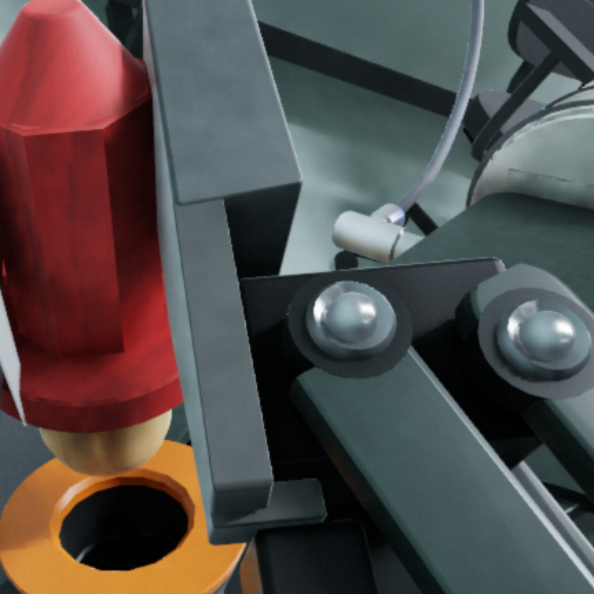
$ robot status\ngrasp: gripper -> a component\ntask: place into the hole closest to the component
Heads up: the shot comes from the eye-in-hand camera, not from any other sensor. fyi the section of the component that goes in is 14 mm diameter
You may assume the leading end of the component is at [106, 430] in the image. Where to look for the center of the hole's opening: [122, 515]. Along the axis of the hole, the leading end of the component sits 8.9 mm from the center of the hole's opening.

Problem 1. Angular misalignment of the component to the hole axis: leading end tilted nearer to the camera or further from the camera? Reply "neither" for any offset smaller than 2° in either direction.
Further
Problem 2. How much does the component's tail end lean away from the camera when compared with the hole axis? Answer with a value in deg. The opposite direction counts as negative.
-13
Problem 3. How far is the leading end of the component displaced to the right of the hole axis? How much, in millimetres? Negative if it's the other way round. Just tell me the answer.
-0.3
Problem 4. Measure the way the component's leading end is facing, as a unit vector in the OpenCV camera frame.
[0.06, 0.71, 0.70]
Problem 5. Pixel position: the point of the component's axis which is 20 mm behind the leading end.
[88, 289]
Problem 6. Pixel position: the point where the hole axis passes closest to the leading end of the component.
[113, 452]
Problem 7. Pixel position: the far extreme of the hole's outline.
[115, 471]
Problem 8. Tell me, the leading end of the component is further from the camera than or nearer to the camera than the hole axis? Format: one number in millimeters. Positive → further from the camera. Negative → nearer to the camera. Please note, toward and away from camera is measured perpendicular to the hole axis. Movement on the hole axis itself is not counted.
3.8
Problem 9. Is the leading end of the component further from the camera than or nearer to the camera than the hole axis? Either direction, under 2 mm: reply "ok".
Further
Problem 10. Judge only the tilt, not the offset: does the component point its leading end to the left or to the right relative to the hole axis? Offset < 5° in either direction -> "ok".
ok
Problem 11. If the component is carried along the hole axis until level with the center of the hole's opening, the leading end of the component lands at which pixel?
[115, 492]
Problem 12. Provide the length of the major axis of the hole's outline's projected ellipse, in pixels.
136
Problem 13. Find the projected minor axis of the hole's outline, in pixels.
95
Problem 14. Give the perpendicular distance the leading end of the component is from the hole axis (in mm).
3.9
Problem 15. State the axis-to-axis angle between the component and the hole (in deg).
13
